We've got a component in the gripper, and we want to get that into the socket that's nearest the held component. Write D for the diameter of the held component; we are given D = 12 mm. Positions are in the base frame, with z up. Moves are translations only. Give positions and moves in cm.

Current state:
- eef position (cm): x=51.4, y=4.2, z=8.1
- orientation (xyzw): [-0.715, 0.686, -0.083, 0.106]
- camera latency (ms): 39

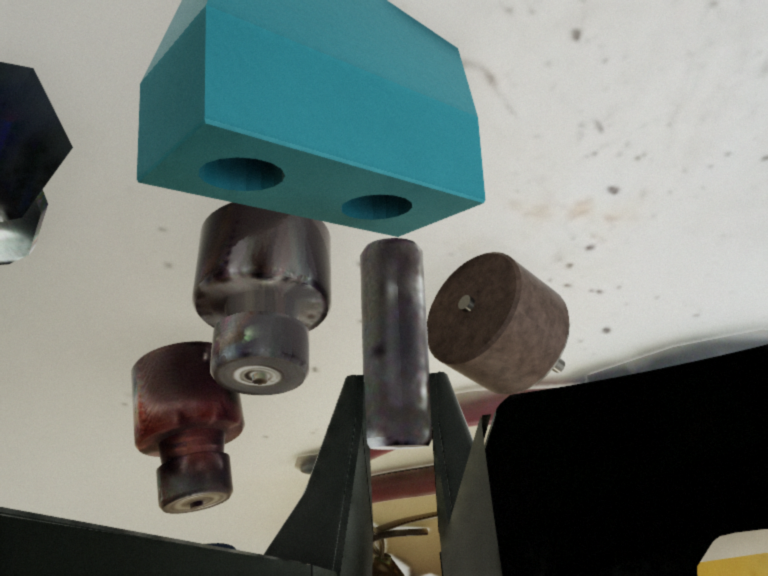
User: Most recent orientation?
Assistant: [-0.715, 0.686, -0.083, 0.106]
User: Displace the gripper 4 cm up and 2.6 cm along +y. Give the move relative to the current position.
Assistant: x=0.0, y=2.6, z=4.0
